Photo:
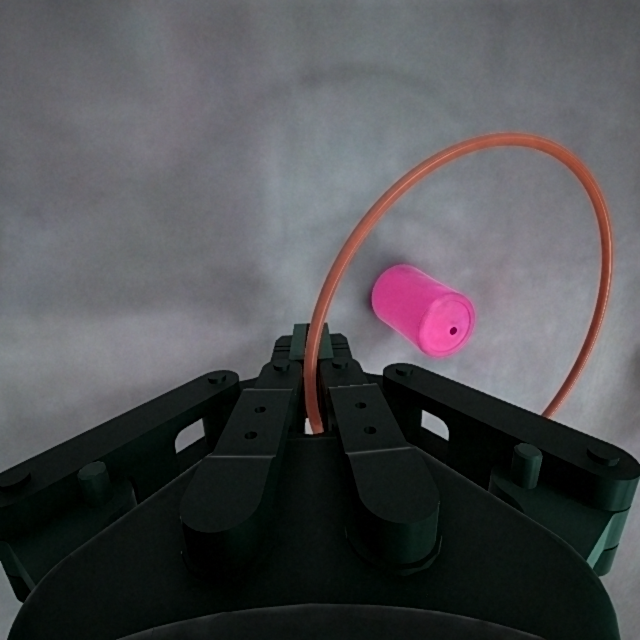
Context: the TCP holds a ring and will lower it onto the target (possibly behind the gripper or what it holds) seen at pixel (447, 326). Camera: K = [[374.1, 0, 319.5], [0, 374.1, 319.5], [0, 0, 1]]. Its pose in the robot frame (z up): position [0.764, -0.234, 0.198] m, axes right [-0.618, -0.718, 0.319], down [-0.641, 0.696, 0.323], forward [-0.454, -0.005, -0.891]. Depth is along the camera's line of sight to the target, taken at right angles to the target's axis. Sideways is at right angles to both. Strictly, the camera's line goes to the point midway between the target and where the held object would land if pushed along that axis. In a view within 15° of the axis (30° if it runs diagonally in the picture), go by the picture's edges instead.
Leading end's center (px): [476, 340]

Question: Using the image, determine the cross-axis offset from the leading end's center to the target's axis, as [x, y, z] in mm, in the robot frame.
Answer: [7.4, 3.4, 0.0]
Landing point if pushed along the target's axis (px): [461, 332]
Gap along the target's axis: 9 mm
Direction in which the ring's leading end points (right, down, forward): [-0.40, -0.33, 0.86]

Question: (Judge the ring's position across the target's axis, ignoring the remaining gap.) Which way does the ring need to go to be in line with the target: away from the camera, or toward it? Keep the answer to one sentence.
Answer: It needs to go toward the camera.

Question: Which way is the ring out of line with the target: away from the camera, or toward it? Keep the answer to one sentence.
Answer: It is out of line away from the camera.

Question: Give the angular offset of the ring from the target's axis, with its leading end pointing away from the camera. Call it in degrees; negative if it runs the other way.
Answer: -5

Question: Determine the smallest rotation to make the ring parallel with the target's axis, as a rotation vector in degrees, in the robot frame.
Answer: [-3, 4, 0]

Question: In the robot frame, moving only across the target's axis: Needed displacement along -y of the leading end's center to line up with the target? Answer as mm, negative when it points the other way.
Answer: -3

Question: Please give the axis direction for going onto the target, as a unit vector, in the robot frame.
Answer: [0.00, 0.00, -1.00]
